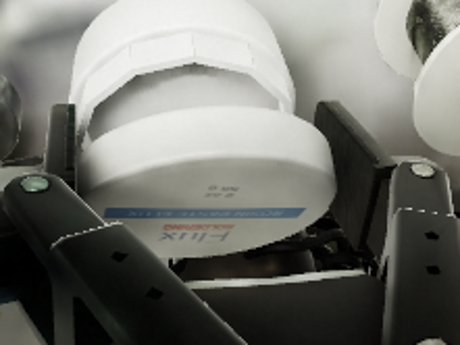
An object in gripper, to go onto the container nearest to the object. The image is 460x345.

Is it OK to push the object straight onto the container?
No. Tilt the object's tail end 16° closer to the camera, pivoting on its leading end. Move the object 0.0027 m left. Then slide it straight on.

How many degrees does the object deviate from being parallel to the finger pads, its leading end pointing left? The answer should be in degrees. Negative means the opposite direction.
0

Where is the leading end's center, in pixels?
[201, 170]

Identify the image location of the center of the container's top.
[186, 144]

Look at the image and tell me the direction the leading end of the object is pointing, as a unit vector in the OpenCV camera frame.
[-0.04, -0.82, 0.57]

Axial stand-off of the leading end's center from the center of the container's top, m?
0.0090 m

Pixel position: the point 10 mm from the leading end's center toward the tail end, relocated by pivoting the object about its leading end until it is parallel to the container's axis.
[205, 201]

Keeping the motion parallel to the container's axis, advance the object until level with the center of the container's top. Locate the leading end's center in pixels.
[197, 144]
